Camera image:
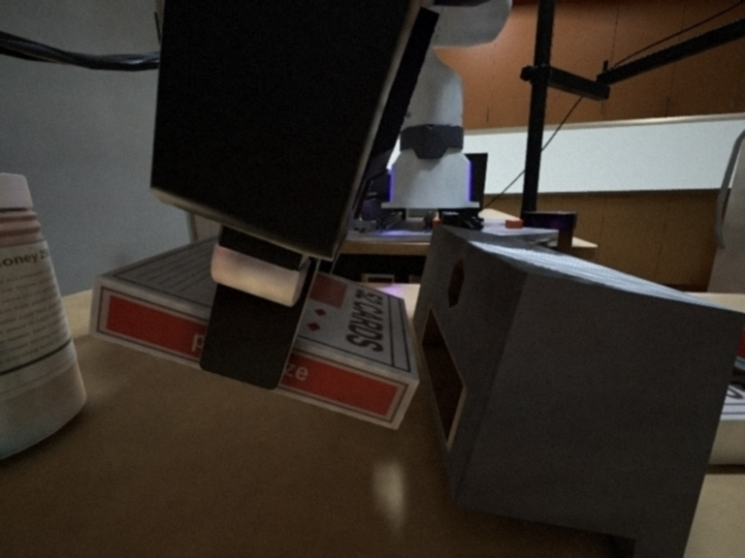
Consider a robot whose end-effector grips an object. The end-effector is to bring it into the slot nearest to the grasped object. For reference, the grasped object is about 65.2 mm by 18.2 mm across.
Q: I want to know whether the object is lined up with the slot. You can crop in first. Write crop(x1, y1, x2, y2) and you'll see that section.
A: crop(80, 100, 530, 550)
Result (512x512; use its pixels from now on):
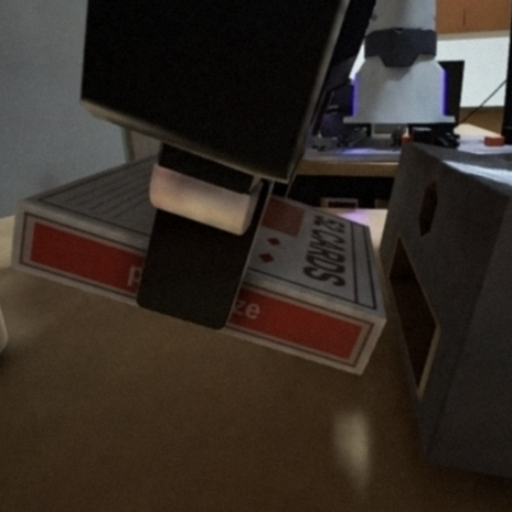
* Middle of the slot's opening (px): (406, 294)
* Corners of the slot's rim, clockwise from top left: (399, 234), (436, 325), (417, 391), (389, 276)
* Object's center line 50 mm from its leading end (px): (221, 236)
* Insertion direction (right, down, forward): [0.98, 0.18, 0.01]
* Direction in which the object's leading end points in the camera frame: [0.94, 0.32, 0.07]
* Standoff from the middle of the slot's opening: 13.1 mm
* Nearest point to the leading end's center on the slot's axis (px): (366, 287)
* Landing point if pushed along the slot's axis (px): (405, 291)
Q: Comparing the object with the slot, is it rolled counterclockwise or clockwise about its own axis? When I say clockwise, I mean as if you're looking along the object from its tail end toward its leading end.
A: Clockwise
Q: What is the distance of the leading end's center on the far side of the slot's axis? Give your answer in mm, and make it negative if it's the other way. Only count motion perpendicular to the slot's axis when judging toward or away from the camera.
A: 2.0
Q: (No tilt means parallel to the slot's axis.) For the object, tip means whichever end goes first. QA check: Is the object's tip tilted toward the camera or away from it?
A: The tip is tilted 5.3° away from the camera.
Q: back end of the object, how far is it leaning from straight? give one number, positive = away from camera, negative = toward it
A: -5.3°
